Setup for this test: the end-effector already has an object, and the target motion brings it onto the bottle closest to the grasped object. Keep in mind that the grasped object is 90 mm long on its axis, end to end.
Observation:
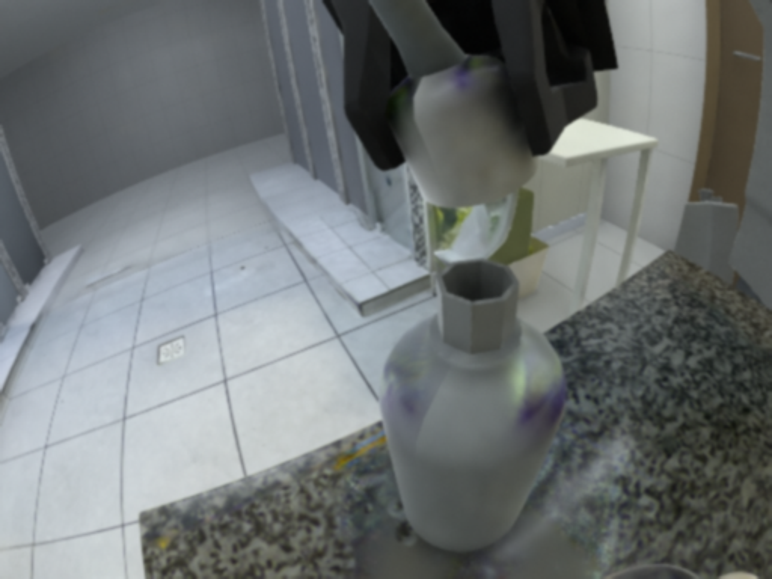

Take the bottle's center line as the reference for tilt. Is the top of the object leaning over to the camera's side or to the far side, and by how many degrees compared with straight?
To the camera's side, 10 degrees.
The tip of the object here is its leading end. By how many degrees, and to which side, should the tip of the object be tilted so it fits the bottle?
15° to the left
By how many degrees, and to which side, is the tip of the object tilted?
15° to the right
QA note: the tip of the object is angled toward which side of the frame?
Right
